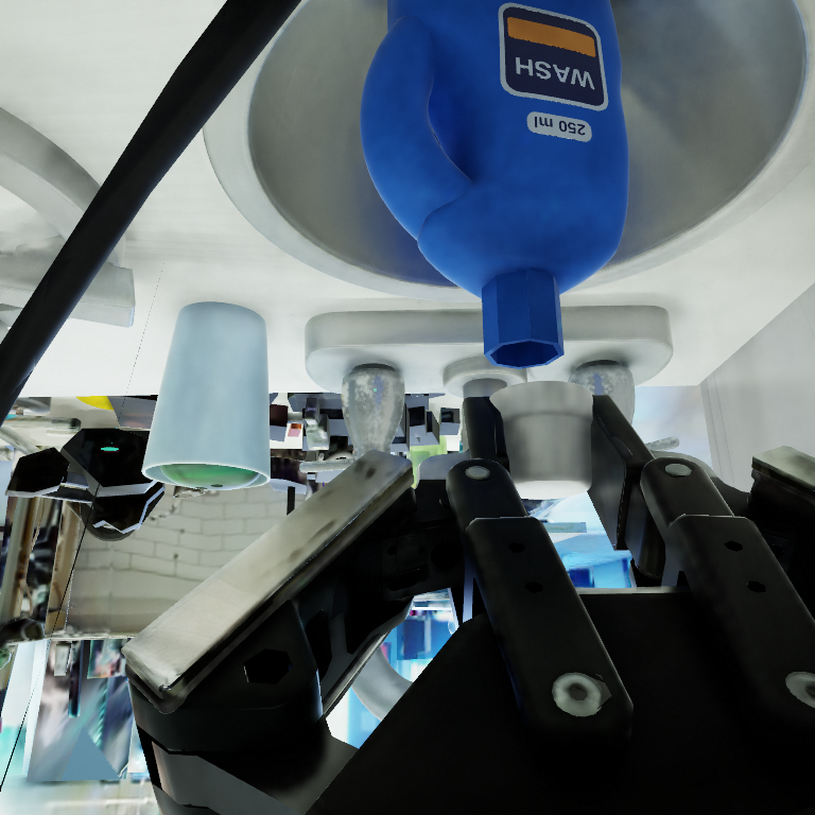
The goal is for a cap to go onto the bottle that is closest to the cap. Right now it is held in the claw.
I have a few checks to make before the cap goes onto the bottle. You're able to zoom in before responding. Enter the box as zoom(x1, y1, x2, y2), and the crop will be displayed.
zoom(380, 280, 650, 550)
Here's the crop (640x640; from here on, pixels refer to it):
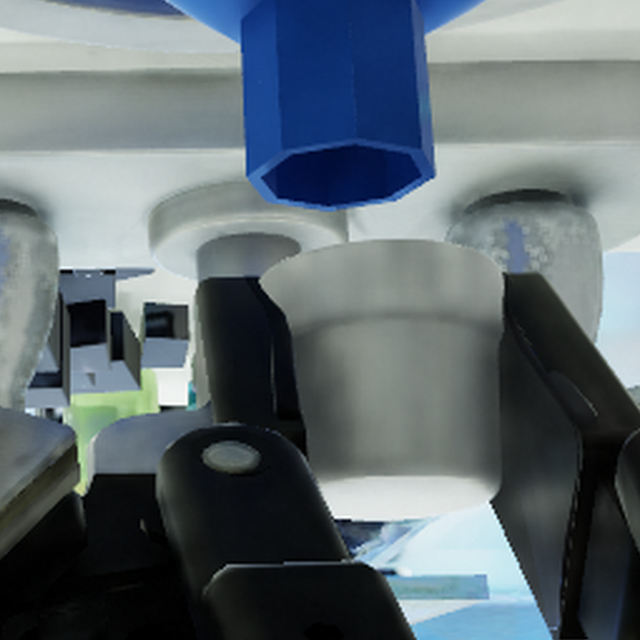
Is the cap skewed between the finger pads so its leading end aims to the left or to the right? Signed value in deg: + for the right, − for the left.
0.5
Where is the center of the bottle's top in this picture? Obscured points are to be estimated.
(340, 177)
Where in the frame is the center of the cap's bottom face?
(377, 283)
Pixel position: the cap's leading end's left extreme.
(255, 291)
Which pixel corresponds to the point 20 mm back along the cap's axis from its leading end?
(389, 470)
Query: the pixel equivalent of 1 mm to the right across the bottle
9.5
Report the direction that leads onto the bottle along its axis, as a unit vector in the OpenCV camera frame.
[-0.01, -0.95, 0.32]
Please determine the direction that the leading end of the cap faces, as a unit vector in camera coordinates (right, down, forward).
[0.00, -0.94, 0.34]
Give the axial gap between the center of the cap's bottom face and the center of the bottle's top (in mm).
12.1 mm
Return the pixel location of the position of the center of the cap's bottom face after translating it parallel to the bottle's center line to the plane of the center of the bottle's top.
(369, 176)
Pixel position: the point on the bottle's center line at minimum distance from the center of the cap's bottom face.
(348, 284)
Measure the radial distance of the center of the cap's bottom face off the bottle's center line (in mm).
3.0 mm
